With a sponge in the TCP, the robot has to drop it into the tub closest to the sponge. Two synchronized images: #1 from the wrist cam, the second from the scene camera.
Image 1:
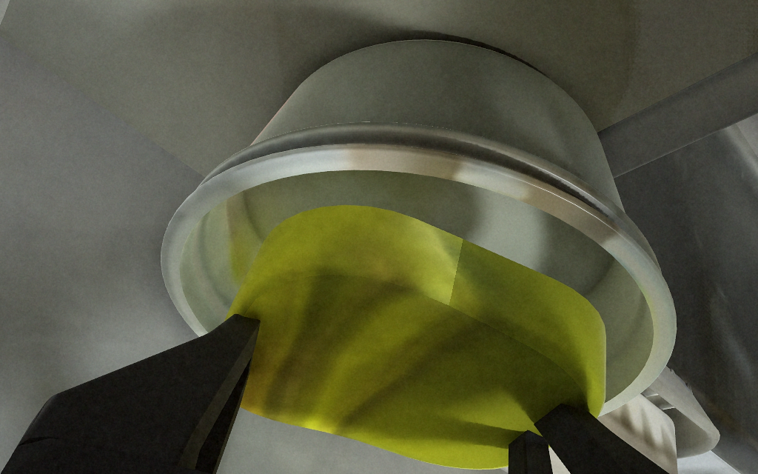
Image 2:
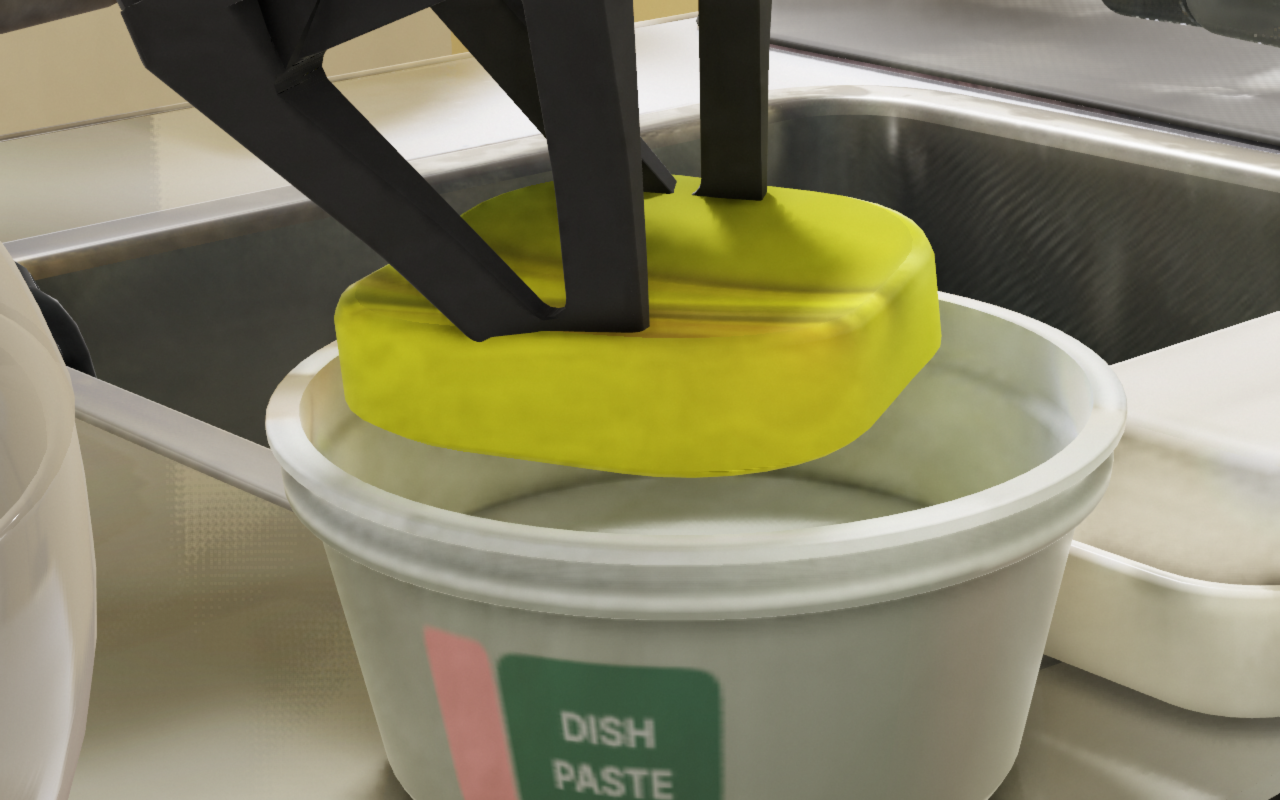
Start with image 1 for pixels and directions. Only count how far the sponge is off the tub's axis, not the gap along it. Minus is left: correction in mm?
0.7 mm
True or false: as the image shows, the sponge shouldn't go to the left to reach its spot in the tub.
True
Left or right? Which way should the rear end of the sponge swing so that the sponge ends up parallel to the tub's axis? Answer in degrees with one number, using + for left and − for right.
-1
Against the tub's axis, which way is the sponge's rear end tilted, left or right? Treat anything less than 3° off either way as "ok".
ok
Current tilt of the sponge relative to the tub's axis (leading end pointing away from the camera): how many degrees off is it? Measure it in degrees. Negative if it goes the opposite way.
1
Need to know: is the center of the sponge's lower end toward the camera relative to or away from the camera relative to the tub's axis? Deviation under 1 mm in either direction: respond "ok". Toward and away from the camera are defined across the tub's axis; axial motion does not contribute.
toward
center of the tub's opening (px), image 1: [407, 330]
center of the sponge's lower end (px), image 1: [405, 325]
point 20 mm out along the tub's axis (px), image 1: [397, 401]
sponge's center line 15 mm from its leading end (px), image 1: [396, 379]
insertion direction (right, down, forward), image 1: [0.16, -0.78, 0.61]
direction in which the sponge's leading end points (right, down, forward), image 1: [0.17, -0.77, 0.62]
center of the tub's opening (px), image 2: [696, 392]
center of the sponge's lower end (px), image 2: [655, 378]
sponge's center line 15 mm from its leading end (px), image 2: [652, 282]
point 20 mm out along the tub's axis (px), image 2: [696, 264]
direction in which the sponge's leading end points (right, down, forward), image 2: [0.03, 0.94, 0.33]
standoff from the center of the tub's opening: 2.4 mm
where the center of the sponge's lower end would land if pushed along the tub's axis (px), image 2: [655, 392]
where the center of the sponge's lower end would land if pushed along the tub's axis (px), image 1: [407, 317]
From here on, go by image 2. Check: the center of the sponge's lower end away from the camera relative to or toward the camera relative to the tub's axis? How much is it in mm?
0.2 mm toward
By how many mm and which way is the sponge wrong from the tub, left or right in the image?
6.2 mm left
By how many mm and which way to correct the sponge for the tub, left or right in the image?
6.2 mm right
